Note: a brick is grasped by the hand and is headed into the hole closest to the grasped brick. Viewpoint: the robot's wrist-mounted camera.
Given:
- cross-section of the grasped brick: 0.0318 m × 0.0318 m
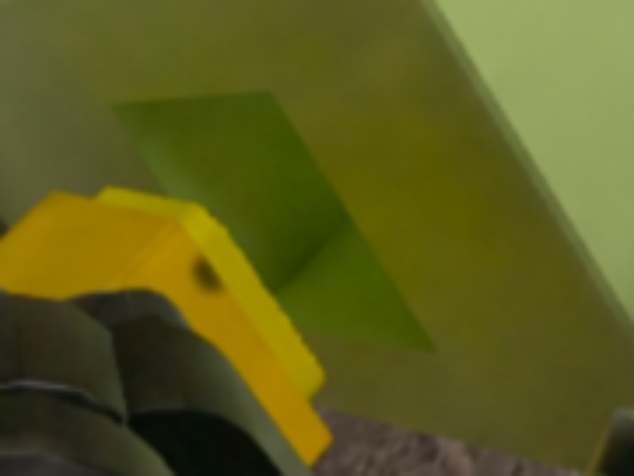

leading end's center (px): [211, 279]
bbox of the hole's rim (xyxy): [107, 91, 439, 354]
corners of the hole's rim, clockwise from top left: [107, 103], [270, 91], [439, 354], [252, 321]
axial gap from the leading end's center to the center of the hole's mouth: 9.9 mm
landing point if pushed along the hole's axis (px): [263, 226]
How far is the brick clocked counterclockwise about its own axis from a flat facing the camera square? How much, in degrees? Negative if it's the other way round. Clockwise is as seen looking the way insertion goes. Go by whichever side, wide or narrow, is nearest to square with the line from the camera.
-27.7
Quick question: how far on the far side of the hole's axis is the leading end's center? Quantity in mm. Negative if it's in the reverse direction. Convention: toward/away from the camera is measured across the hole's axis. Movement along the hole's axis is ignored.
0.7
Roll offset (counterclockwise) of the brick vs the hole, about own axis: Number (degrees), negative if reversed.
-2.1
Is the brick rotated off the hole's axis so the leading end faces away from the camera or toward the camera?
toward
